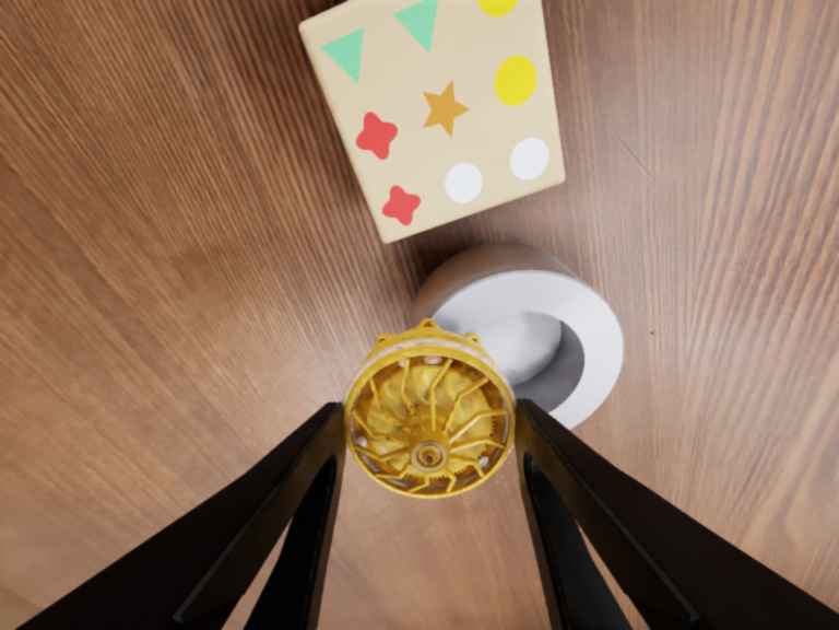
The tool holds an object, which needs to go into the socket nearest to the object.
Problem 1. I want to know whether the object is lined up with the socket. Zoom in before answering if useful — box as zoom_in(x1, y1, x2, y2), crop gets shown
zoom_in(130, 130, 630, 630)
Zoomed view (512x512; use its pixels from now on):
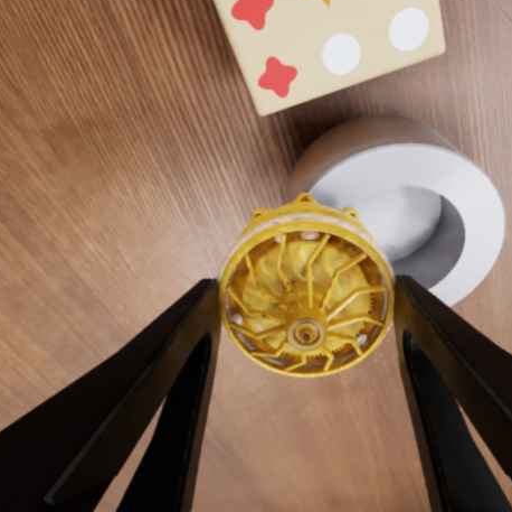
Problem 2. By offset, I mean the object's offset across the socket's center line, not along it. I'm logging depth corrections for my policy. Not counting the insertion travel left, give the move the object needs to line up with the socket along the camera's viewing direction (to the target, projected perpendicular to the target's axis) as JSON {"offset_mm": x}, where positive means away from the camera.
{"offset_mm": 10}
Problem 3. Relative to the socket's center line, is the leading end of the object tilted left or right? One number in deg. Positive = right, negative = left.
-1
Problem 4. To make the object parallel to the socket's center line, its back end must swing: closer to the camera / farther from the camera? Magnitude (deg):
11° farther
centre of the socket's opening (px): (393, 248)
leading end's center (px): (304, 262)
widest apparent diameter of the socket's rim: 144 px
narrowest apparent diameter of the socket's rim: 112 px
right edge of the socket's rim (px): (465, 232)
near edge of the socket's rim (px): (383, 187)
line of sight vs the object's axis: 28°
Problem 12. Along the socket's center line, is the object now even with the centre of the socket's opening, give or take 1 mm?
no
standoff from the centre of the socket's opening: 10 mm
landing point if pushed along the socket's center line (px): (304, 245)
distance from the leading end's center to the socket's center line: 33 mm
